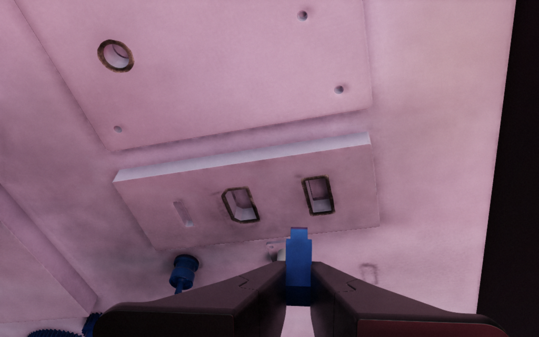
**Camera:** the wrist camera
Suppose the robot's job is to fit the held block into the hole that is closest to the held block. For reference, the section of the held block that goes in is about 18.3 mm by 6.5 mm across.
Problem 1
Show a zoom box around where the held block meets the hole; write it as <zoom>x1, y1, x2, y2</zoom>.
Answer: <zoom>190, 127, 400, 337</zoom>
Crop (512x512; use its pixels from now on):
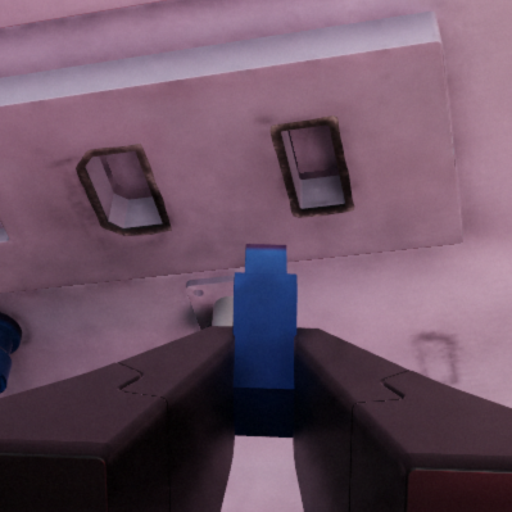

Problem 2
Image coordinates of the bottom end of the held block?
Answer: [265, 288]

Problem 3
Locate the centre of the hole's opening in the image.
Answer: [314, 169]

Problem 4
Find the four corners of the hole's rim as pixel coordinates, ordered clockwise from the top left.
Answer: [279, 131], [329, 124], [346, 206], [299, 211]

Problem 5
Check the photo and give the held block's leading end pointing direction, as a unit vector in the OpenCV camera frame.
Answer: [0.08, -0.50, 0.86]

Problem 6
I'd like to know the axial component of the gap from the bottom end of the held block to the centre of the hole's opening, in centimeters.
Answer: 2.71 cm

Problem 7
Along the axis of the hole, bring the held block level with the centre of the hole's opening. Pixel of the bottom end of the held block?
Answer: [267, 174]

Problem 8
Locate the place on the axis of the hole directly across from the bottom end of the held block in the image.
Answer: [317, 284]

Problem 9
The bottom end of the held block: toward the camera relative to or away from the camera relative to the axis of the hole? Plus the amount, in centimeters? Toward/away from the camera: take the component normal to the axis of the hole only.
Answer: away, 0.11 cm

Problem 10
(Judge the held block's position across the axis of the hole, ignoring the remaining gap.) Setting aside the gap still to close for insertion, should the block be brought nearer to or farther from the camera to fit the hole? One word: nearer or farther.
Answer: nearer

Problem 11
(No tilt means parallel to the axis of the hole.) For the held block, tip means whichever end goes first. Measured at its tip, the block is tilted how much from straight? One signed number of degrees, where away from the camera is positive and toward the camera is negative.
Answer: +10°

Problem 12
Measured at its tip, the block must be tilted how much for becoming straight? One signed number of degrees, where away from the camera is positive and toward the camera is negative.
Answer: -10°

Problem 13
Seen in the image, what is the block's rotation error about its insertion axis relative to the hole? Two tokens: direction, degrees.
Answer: clockwise 11

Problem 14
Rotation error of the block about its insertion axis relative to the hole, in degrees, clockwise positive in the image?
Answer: +11

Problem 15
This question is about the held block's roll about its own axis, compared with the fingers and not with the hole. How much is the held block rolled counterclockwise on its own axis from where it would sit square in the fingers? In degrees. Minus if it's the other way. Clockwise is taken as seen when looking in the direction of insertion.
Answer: 0

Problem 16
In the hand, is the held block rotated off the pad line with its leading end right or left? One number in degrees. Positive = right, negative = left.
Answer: 0

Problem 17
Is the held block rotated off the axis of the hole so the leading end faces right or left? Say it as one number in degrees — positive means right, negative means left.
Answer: 0
